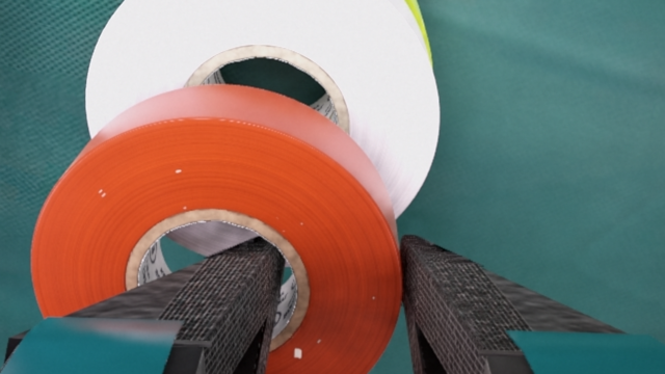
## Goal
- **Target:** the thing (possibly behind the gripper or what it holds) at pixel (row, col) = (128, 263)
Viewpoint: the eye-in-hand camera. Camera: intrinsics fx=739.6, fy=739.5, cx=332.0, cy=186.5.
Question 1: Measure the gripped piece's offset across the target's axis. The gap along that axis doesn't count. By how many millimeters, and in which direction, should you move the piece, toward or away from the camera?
26.6 mm toward the camera
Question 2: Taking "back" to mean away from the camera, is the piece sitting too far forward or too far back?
too far back
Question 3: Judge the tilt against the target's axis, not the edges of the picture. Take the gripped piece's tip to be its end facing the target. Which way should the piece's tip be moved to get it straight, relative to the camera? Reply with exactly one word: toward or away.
toward
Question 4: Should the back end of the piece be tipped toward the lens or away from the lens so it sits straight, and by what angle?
Away from the lens, 4.4°
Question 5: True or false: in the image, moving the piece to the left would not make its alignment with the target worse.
False
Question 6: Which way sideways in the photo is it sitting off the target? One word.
left
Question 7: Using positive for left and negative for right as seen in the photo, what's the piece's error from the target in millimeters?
+1.6 mm
